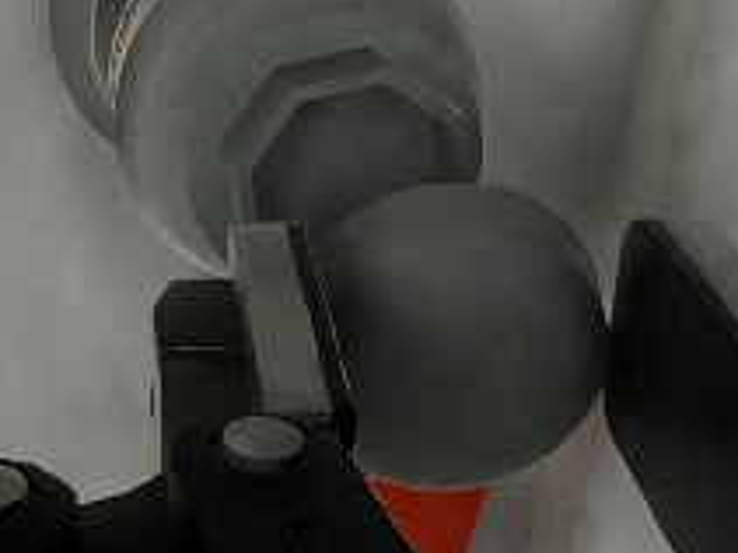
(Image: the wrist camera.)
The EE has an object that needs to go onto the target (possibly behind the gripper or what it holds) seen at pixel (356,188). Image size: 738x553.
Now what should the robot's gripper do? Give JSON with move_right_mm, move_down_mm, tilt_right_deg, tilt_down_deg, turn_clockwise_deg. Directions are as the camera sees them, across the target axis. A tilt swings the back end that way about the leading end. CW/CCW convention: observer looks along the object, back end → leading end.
{"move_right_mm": -6.7, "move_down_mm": -10.8, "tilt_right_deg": 6, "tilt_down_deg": -10, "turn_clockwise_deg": 0}
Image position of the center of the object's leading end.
(439, 320)
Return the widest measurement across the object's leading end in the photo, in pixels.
323 px
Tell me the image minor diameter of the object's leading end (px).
256 px
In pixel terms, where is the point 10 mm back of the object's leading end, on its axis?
(459, 384)
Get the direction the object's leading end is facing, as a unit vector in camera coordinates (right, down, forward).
[-0.02, -0.54, 0.84]
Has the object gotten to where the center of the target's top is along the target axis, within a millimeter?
no
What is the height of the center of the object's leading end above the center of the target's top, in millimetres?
7.3 mm
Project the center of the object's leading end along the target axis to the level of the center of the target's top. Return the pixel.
(417, 290)
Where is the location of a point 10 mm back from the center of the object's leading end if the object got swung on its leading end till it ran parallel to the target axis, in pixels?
(473, 366)
